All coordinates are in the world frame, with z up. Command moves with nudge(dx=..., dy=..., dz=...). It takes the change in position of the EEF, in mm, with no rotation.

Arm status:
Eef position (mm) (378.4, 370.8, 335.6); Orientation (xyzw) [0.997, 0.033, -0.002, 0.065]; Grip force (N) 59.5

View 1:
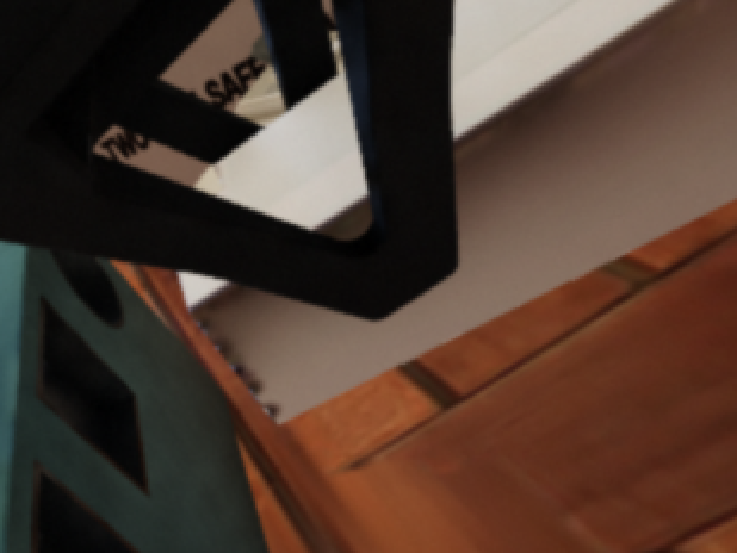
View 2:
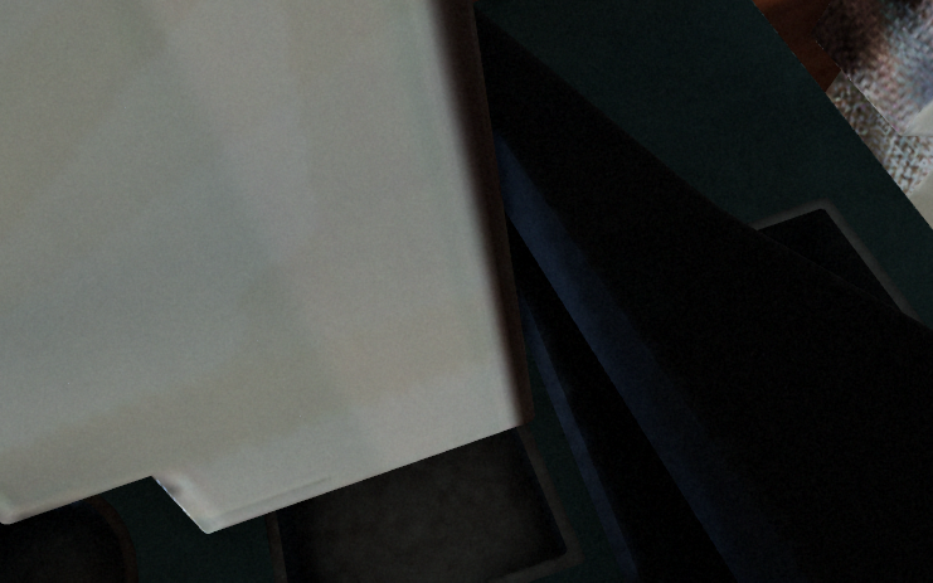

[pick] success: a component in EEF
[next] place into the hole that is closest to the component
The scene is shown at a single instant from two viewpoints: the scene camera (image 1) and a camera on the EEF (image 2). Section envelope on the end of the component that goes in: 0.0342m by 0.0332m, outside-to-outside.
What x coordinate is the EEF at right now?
378.4 mm
